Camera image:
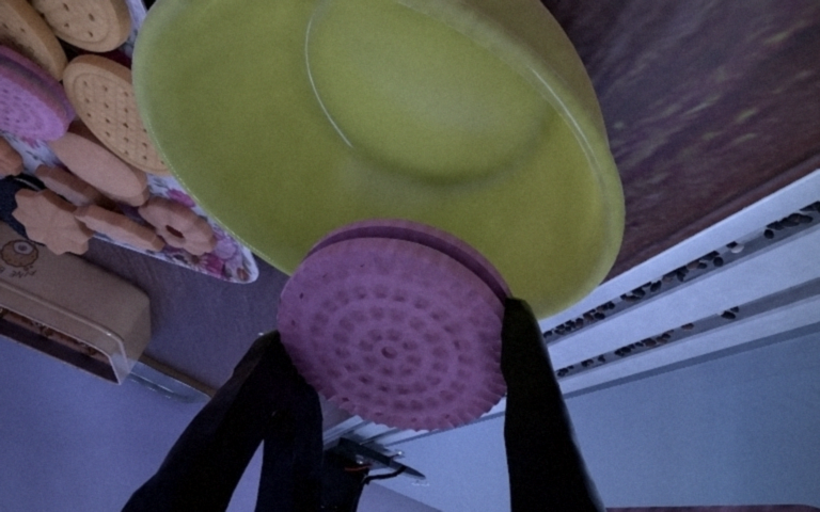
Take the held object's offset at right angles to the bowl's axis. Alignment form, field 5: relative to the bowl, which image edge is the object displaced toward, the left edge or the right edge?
Right edge

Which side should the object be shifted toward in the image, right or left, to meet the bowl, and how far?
Left, 18 mm

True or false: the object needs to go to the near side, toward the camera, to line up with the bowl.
False

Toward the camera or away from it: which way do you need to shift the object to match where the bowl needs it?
Away

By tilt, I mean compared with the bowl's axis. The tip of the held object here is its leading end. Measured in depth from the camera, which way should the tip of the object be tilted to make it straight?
Toward the camera
